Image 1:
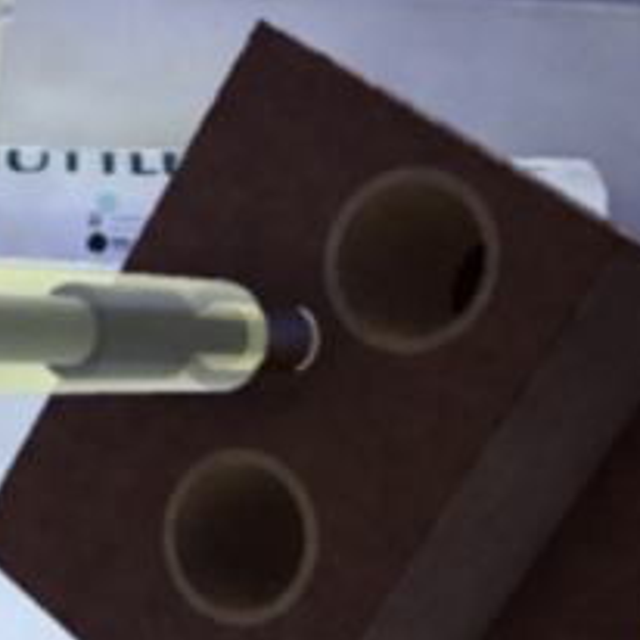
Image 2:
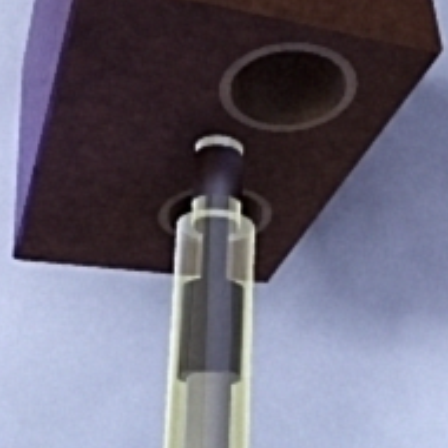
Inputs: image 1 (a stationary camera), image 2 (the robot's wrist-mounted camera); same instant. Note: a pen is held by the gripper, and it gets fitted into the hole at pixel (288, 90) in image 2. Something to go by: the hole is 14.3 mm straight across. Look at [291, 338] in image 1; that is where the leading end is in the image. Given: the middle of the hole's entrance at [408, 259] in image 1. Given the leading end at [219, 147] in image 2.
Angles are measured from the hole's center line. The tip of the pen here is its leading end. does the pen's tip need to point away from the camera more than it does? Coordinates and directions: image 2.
yes
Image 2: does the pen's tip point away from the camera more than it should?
no
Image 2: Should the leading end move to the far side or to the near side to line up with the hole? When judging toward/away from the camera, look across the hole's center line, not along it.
Near side
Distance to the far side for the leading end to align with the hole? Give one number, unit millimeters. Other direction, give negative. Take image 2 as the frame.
-9.0
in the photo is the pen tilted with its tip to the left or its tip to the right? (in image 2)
right
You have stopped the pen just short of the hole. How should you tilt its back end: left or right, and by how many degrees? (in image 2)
Right, 6°
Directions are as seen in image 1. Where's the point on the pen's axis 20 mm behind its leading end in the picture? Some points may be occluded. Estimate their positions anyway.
[159, 334]
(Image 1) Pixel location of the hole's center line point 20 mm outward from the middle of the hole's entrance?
[310, 228]
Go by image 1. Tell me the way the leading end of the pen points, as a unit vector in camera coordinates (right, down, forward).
[0.62, -0.03, 0.79]
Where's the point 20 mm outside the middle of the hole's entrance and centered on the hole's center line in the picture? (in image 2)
[303, 231]
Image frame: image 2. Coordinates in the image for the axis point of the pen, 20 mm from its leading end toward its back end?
[213, 290]
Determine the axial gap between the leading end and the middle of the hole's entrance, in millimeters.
1.4
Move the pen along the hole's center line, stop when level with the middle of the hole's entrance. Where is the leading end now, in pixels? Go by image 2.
[218, 138]
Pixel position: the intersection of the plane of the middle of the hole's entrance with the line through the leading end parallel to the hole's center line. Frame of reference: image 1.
[298, 339]
